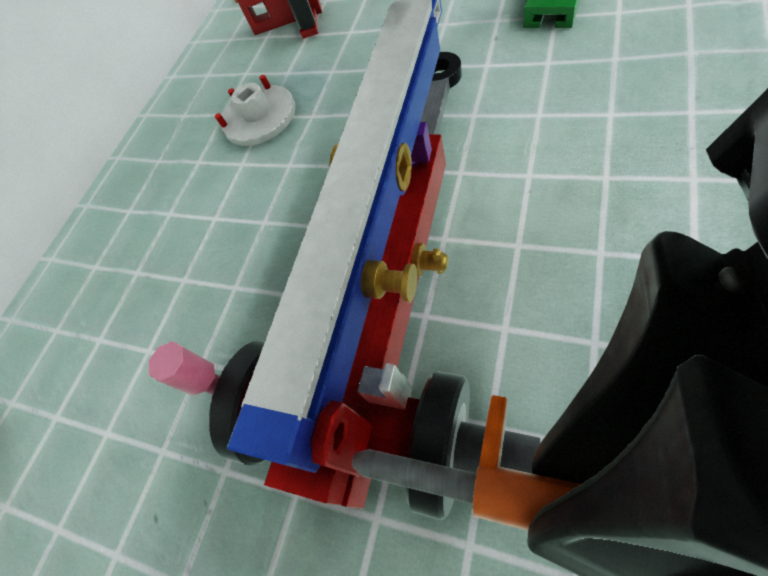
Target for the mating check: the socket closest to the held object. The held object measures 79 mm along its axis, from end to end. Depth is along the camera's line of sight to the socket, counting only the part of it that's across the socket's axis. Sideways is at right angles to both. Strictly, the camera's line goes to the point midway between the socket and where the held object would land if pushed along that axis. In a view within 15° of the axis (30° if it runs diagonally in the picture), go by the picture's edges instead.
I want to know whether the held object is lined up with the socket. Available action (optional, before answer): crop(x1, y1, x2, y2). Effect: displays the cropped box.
crop(300, 380, 450, 530)
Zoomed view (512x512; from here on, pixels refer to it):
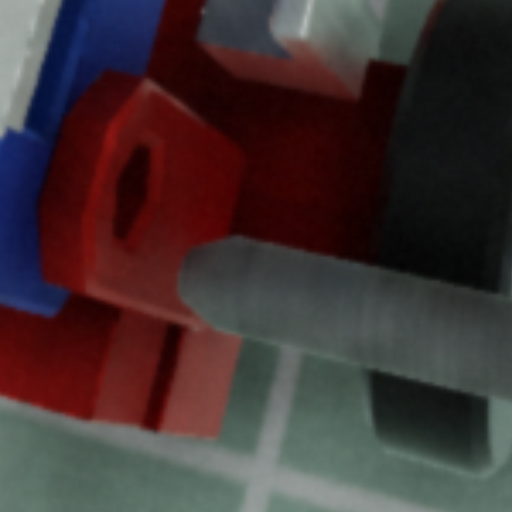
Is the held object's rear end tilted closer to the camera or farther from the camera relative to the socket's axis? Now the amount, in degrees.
2° closer
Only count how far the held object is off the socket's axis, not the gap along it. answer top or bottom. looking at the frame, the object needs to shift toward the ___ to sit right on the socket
top
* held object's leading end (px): (186, 273)
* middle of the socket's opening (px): (139, 191)
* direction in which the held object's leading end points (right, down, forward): [-0.94, -0.08, 0.34]
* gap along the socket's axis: 6 mm
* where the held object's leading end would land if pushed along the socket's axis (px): (130, 259)
